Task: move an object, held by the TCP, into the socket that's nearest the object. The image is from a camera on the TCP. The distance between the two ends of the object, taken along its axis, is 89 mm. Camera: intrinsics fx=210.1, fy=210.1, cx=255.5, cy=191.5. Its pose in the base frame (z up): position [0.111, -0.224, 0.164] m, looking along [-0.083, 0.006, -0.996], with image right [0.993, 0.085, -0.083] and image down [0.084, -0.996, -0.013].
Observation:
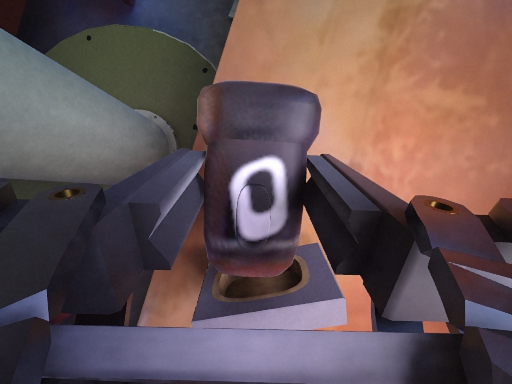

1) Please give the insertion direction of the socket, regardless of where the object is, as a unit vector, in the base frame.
[0.25, -0.89, -0.39]
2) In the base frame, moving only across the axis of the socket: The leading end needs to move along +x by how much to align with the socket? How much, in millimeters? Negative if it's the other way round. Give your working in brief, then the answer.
Move right ≈ 4.2 mm, along [0.92, 0.34, -0.18]
Move farther from the camera ≈ -0.9 mm, along [-0.29, 0.32, -0.90]
x: 4.2 × 0.92 + -0.9 × -0.29 = 4.1 mm
Answer: +4.1
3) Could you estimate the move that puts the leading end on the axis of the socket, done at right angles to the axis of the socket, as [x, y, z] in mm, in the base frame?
[4.2, 1.2, 0.1]
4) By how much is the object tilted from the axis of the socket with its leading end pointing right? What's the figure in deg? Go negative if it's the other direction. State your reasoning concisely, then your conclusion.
Leading end at [249, 269]
50 mm back along its center line: [255, 175]
If it were straight, that would be at [225, 182]
The difference has a component of 31.7 px right
At about 2.16 px/mm, that's 31.7 / 2.16 = 14.7 mm
Its rear end leans asin(14.7 / 50) = 17° that way, so its leading end points left
Answer: -17
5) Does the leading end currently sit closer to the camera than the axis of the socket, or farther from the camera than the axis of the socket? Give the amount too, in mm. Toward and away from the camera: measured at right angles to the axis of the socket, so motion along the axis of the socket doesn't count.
0.9 mm farther
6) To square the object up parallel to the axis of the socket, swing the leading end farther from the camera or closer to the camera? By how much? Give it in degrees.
8° farther
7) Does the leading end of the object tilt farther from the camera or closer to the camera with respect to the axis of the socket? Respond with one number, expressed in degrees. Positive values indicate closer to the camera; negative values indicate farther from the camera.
+8
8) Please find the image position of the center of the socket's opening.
[259, 275]
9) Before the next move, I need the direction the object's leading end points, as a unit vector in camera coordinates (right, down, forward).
[-0.06, 0.98, 0.19]
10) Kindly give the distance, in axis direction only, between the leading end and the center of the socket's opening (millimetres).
5.1
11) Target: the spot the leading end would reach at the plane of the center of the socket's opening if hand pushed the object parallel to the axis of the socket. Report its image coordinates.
[251, 276]
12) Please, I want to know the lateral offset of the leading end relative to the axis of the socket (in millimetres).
4.3
